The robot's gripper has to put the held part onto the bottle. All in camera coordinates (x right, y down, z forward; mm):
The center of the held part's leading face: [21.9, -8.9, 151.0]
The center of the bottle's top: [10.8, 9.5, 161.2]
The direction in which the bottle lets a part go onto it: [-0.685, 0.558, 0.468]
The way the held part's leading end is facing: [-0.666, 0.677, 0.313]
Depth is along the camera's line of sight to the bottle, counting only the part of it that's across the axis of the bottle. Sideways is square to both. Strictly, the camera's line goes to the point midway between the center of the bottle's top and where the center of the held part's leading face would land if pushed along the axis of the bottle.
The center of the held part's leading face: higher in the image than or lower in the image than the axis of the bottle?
higher
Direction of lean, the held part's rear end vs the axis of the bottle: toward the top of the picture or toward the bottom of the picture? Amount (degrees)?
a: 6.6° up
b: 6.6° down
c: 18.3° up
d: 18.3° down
a
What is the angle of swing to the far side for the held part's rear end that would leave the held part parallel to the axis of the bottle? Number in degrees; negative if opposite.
-9.1
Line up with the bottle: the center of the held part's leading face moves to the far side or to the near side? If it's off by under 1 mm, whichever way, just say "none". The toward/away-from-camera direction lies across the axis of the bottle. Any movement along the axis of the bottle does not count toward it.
none
